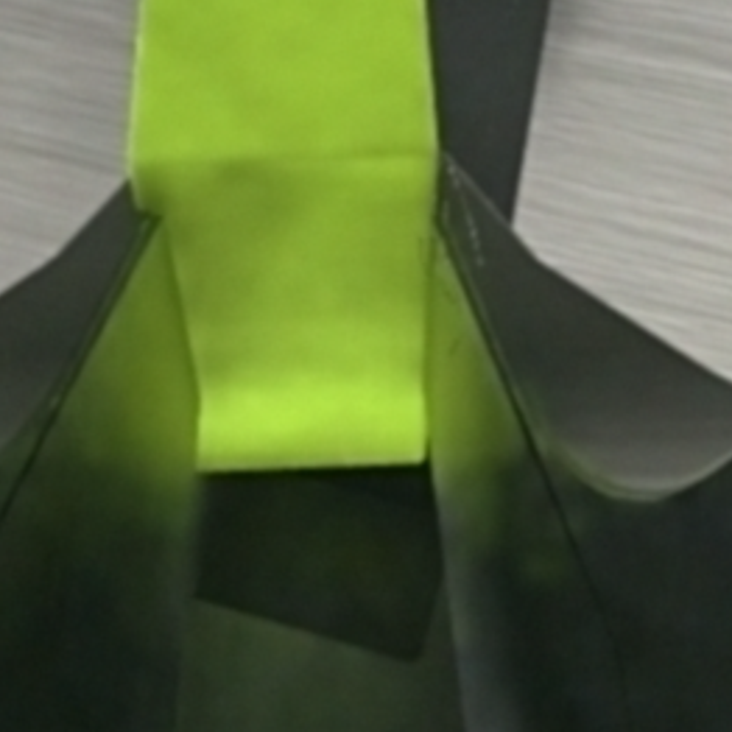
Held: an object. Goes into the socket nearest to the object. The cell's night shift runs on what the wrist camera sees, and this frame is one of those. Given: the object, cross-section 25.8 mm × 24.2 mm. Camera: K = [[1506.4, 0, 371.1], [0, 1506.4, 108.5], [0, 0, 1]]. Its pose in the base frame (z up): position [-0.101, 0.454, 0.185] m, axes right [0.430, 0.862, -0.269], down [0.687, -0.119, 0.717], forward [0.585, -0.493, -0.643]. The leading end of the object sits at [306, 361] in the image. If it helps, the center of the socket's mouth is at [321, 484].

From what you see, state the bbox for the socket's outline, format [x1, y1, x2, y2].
[134, 328, 491, 665]
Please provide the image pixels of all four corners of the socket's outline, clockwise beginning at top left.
[237, 328], [491, 396], [419, 665], [134, 580]
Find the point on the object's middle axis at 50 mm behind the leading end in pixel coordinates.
[282, 42]
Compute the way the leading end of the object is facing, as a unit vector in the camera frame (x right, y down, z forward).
[0.01, 0.66, 0.75]
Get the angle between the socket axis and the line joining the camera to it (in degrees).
27 degrees
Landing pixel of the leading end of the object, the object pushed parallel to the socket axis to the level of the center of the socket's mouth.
[306, 374]
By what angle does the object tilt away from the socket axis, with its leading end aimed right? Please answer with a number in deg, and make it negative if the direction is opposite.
3
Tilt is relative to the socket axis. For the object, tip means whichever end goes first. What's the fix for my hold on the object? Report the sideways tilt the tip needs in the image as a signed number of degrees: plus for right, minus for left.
-3°
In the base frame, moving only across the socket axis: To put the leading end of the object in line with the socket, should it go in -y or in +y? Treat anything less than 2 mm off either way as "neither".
+y
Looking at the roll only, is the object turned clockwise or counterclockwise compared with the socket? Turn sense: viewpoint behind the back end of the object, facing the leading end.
Counterclockwise
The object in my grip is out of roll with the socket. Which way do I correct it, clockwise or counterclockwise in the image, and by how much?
Clockwise, by 18°.
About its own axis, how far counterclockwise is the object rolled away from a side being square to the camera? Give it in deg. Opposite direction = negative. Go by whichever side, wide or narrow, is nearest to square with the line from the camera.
-3
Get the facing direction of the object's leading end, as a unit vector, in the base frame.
[0.90, -0.44, -0.02]
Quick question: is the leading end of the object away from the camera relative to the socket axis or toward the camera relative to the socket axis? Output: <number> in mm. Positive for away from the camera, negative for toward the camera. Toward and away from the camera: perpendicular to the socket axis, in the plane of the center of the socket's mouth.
13.0
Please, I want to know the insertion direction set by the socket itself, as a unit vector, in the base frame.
[0.88, -0.48, 0.00]
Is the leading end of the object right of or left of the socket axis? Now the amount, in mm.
Left, 1.8 mm
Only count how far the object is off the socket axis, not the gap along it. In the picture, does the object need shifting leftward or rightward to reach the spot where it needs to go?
It needs shifting rightward.
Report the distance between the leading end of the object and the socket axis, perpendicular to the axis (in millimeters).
13.1 mm
